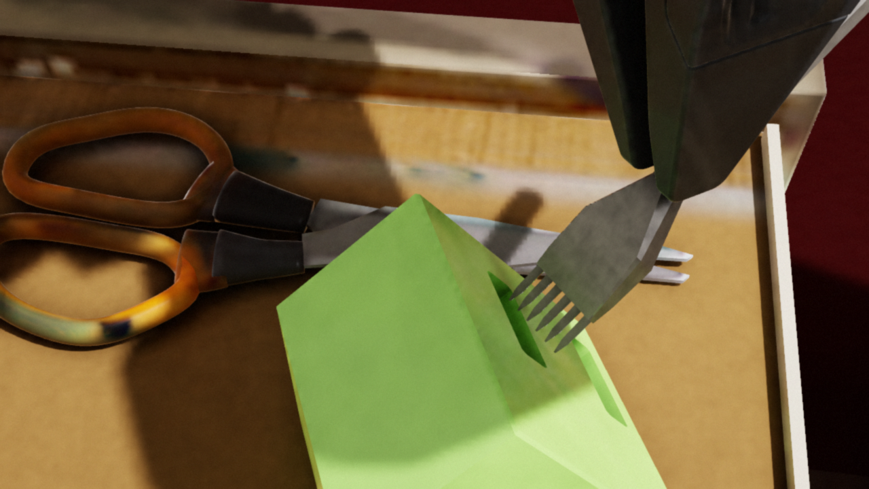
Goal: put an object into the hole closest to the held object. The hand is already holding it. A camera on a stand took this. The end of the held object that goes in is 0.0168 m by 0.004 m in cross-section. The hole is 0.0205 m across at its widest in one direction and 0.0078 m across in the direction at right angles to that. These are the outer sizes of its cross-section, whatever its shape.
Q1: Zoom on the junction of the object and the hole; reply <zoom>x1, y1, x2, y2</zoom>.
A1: <zoom>440, 150, 750, 460</zoom>
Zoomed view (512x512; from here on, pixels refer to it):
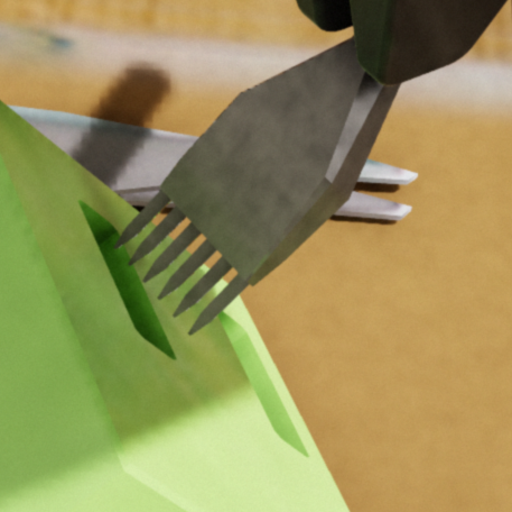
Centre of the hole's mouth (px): (126, 277)
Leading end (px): (150, 290)
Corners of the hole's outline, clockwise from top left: (75, 195), (115, 227), (179, 364), (137, 333)
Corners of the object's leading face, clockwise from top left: (110, 244), (115, 248), (192, 338), (188, 335)
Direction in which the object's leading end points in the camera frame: [-0.69, 0.72, 0.12]
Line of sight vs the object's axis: 84°
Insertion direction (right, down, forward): [-0.75, 0.60, 0.27]
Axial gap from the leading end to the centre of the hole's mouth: 2 mm
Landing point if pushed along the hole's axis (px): (139, 299)
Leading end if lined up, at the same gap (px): (137, 269)

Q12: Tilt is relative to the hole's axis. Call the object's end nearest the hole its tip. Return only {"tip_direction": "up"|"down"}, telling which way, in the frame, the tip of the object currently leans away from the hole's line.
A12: {"tip_direction": "down"}

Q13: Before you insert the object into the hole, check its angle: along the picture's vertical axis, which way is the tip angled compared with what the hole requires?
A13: Down

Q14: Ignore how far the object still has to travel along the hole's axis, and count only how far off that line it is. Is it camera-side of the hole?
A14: Yes.

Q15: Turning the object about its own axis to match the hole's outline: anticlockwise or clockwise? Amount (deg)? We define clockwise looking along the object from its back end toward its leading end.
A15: Clockwise, 6°

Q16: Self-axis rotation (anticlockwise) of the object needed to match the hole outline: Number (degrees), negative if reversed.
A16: -6

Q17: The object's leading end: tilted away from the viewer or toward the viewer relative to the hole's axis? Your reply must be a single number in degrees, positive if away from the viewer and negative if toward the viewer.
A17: -8

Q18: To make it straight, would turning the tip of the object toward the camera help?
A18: No

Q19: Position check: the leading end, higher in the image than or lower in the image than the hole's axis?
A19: Lower
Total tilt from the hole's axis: 12°
